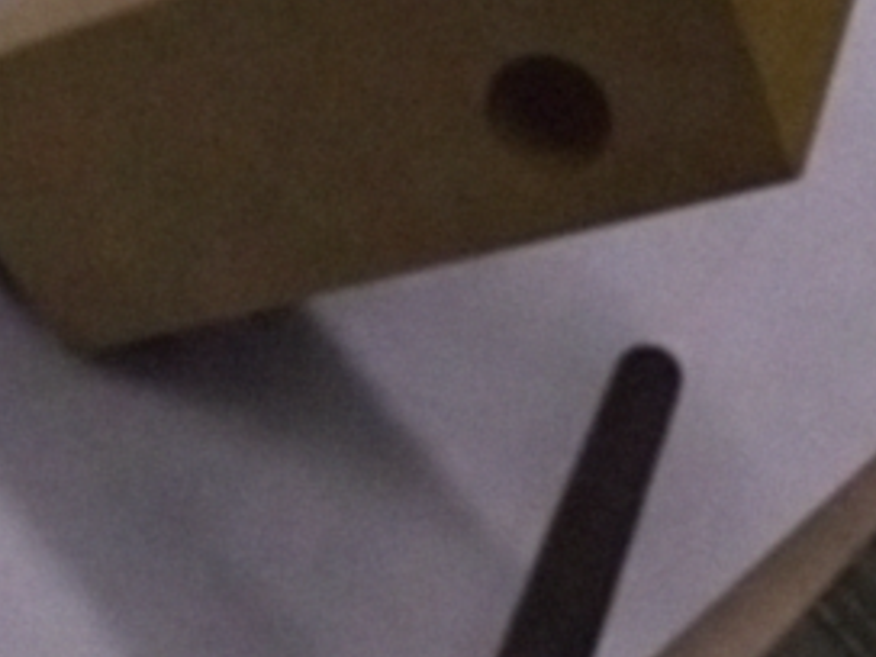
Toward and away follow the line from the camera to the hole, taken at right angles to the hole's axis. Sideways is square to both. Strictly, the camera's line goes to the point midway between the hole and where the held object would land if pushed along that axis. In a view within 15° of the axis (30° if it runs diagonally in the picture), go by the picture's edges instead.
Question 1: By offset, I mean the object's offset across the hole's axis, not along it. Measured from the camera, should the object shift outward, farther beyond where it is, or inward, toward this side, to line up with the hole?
Inward

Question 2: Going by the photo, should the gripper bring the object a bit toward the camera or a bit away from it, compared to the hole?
A bit toward the camera, 10 mm.

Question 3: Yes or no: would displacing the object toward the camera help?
Yes

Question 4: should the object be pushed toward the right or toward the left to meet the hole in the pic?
toward the left

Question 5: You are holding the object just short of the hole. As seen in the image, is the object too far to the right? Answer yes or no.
Yes

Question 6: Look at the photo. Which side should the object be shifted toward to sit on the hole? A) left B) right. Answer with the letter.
A
